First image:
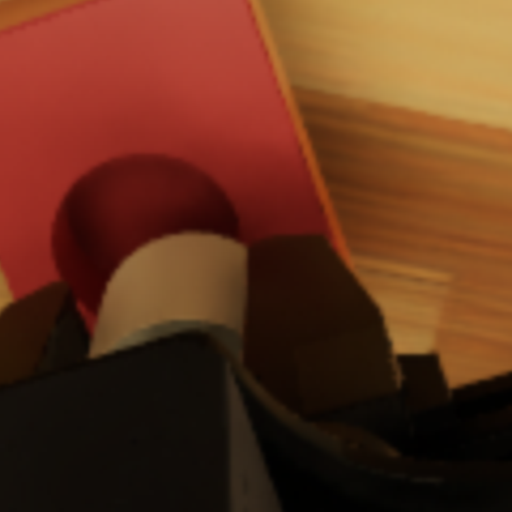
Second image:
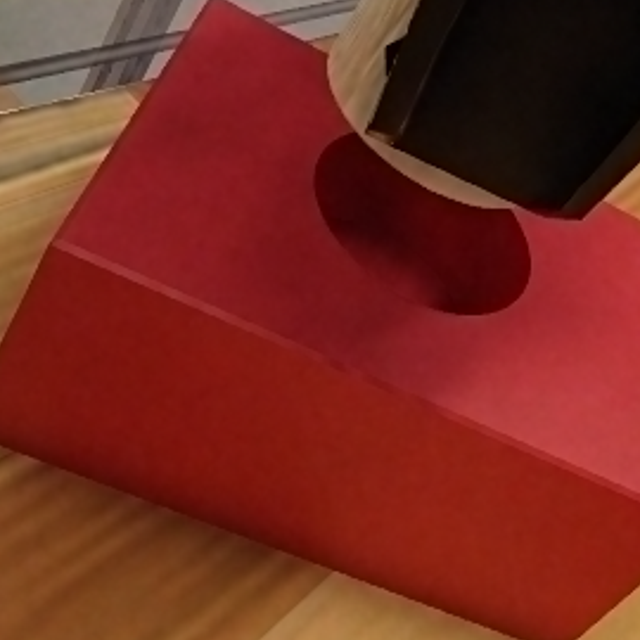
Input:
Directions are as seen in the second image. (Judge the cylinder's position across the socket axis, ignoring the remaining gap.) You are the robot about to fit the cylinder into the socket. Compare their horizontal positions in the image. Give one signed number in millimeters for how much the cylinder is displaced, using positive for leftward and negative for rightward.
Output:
+5.5 mm
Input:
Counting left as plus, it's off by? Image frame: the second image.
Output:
5.5 mm
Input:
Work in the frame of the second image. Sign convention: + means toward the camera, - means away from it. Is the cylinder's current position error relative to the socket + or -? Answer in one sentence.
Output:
The error is +.
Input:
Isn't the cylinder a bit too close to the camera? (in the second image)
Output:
Yes
